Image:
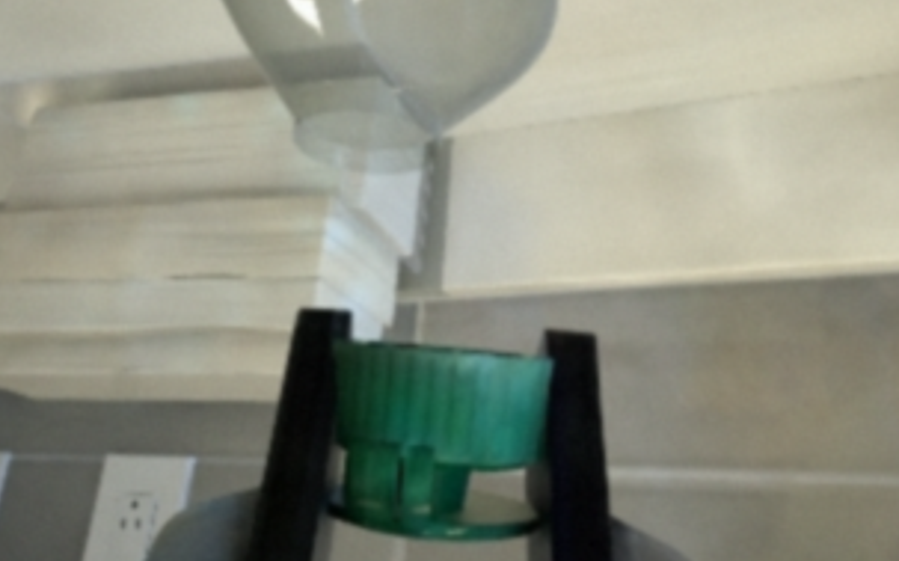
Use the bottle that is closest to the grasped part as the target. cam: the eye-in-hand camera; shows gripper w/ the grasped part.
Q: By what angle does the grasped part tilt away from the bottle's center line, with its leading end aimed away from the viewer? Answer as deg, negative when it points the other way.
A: -14

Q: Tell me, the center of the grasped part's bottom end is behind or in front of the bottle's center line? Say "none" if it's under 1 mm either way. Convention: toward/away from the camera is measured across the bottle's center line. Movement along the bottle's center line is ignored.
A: In front

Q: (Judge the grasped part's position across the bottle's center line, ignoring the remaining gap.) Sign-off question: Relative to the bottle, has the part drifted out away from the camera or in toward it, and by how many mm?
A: In toward the camera, 8 mm

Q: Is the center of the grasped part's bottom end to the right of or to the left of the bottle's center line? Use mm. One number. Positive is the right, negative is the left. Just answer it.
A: 14

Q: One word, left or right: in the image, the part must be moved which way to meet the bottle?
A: left
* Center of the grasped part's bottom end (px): (442, 348)
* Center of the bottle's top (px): (369, 120)
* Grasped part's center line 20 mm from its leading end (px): (430, 509)
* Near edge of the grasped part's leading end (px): (449, 351)
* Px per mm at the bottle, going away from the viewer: 2.8
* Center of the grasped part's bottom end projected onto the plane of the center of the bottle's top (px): (460, 107)
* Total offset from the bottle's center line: 16 mm
